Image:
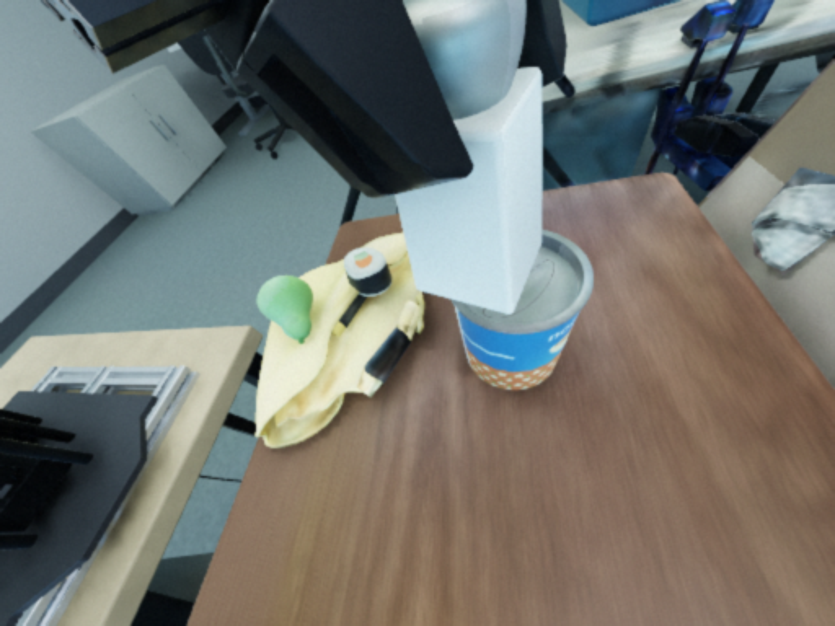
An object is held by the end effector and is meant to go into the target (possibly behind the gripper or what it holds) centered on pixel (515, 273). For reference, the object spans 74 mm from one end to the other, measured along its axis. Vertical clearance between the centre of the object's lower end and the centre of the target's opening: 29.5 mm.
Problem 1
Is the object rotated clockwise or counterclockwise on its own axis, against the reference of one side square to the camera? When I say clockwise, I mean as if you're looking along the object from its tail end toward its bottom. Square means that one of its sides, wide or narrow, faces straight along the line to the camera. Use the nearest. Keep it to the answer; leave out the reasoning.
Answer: Clockwise
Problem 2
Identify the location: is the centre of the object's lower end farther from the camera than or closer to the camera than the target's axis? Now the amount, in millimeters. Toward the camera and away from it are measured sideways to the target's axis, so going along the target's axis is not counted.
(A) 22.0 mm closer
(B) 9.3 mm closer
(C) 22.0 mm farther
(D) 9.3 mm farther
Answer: A
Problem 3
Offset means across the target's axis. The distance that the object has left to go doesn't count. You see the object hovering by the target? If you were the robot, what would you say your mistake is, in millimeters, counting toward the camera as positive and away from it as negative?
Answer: +22.0 mm
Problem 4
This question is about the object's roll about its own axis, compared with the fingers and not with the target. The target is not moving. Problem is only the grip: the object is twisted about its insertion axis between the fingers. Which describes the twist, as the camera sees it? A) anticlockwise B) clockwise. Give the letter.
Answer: A
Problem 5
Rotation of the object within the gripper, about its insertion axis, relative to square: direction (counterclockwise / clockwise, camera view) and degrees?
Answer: counterclockwise, 10°
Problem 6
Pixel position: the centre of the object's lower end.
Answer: [478, 267]
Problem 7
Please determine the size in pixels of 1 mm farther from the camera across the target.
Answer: 1.6
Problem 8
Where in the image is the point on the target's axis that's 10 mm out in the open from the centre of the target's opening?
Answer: [515, 258]
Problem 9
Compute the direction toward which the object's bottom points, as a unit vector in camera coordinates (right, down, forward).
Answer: [0.24, 0.55, 0.80]
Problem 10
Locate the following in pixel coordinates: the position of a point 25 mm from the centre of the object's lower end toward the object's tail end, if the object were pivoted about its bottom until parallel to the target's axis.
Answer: [472, 210]
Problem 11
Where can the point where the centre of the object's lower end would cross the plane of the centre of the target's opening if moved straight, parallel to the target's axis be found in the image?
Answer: [483, 311]
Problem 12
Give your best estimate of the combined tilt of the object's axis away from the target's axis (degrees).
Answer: 0
